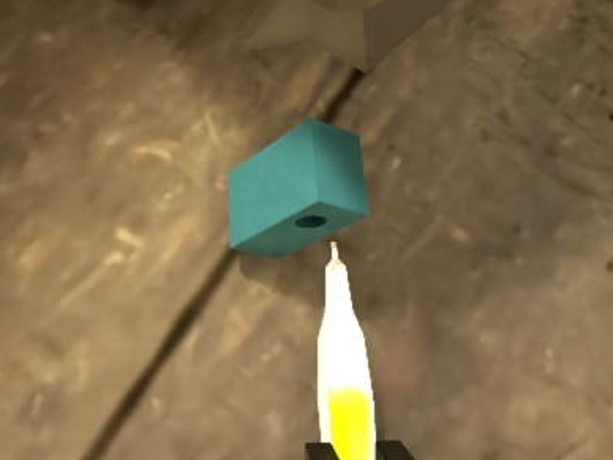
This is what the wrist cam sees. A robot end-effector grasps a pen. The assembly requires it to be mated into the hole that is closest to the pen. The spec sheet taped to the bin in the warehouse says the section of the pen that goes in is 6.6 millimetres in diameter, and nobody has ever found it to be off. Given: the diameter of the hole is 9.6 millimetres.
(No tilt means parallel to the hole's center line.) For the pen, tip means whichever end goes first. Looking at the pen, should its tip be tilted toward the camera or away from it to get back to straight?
away
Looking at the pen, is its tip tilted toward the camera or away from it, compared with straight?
toward
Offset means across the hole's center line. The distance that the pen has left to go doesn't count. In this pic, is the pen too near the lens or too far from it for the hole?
Too far
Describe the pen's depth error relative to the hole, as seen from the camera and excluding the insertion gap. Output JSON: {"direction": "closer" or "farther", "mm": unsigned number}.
{"direction": "farther", "mm": 4.2}
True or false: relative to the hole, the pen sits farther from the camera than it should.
True
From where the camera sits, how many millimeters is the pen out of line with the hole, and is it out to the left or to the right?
6.4 mm, to the right
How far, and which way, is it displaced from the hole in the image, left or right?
6.4 mm right
